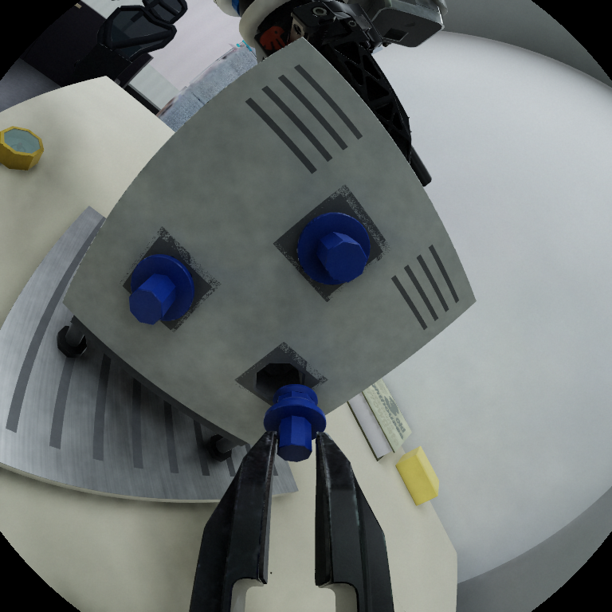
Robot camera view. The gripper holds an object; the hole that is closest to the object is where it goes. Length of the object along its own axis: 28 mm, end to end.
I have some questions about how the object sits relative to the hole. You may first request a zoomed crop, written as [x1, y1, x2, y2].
[200, 330, 360, 490]
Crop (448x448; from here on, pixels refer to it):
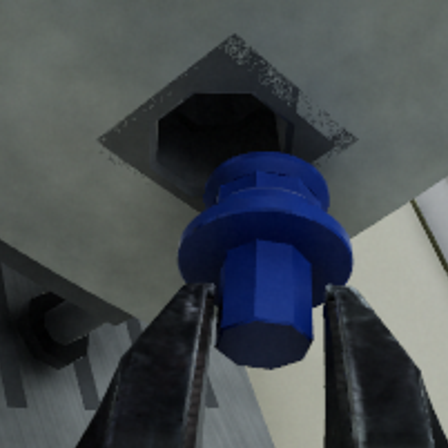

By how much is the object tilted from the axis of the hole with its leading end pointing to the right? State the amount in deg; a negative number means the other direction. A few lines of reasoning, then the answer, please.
Leading end at (266, 187)
20 mm back along its center line: (264, 295)
If it were straight, that would be at (282, 297)
The difference has a component of 17.9 px to the left
At about 7.95 px/mm, that's 17.9 / 7.95 = 2.3 mm
Its rear end leans asin(2.3 / 20) = 7° that way, so its leading end points to the right
Final answer: 7

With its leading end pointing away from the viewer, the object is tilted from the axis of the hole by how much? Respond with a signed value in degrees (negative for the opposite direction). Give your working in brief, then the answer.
If it were straight, the object would be seen about 46° from end-on
It's seen about 44° from end-on
Its rear end leans 46 - 44 = 2° toward the viewer, so its leading end points away from the viewer
Final answer: 2

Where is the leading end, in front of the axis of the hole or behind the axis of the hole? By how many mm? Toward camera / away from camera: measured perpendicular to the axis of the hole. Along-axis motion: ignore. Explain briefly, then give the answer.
Leading end at (266, 187), hole at (220, 147)
Gap along the axis ≈ 3.3 mm
Pushed straight in, it lands at (264, 171)
Its miss has a component of 29.1 px away from the viewer
Scale that way ≈ 4.84 px/mm
Offset = 29.1 / 4.84 = 6.0 mm
Final answer: 6.0 mm behind

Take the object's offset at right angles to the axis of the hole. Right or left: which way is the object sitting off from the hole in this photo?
right

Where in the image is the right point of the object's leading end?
(325, 185)

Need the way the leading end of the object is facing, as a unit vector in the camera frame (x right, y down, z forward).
[-0.02, -0.41, 0.91]
